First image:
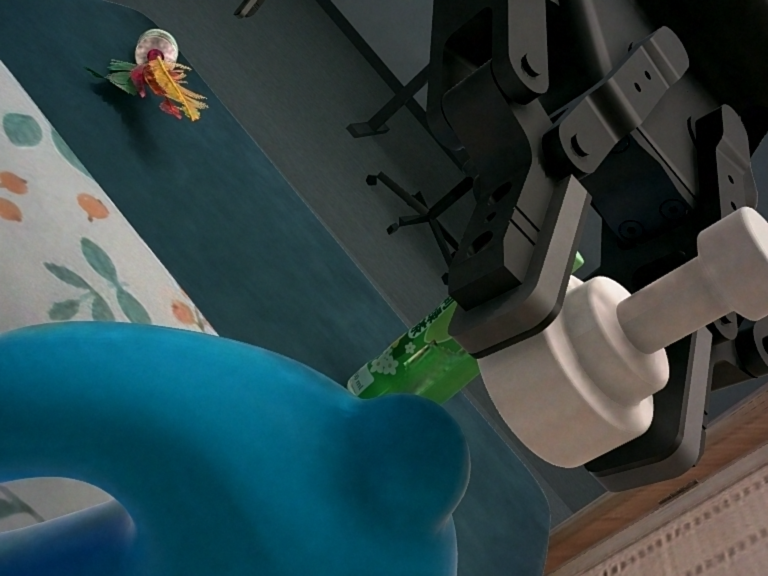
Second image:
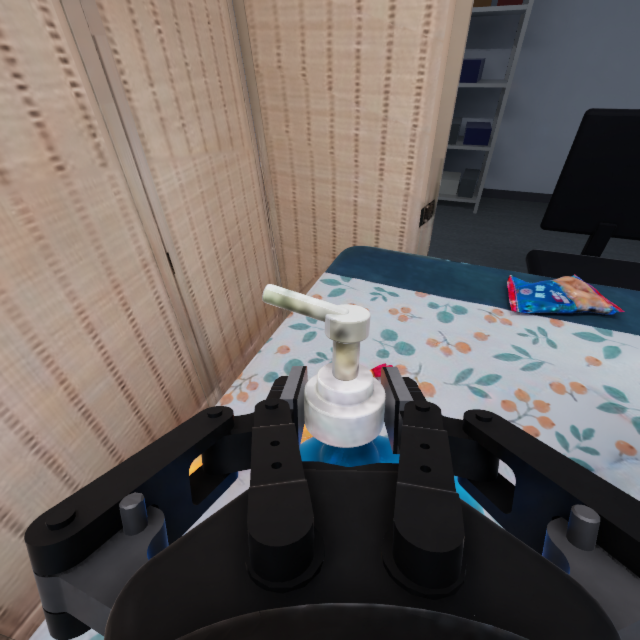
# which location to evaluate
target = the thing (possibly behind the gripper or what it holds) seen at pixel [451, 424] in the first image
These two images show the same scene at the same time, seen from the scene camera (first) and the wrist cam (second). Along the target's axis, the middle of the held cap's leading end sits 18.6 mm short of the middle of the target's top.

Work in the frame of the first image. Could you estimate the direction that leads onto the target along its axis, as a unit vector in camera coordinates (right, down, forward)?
[-0.72, 0.61, 0.33]
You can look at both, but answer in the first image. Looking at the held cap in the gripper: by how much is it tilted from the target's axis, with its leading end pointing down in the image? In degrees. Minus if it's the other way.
-6
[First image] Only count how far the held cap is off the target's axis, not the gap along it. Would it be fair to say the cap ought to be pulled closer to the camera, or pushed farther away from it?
pulled
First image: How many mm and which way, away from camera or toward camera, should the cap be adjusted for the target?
1.7 mm toward the camera.
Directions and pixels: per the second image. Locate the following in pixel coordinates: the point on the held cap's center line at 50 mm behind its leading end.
(347, 319)
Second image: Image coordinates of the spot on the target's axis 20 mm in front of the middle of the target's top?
(352, 418)
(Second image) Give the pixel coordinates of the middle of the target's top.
(350, 442)
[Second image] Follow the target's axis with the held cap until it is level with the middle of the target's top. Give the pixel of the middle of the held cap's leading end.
(342, 442)
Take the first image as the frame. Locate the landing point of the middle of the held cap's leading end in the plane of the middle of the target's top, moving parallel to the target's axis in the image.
(464, 436)
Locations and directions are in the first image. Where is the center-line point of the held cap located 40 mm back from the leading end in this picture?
(707, 287)
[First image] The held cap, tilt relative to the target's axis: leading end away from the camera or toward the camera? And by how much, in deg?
Away, 13°
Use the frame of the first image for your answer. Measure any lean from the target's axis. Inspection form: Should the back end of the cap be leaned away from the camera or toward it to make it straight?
The back end should be leaned 13° away from the camera.
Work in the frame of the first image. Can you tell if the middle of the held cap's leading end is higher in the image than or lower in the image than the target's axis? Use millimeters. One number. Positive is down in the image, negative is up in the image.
3.5
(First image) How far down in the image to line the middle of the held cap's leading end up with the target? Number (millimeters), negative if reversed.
-3.5
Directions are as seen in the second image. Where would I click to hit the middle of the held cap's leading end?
(343, 419)
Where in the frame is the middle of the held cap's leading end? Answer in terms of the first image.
(533, 385)
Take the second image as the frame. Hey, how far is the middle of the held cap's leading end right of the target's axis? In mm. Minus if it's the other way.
-3.9
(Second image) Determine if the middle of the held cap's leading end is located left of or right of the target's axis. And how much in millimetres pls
Left, 3.9 mm
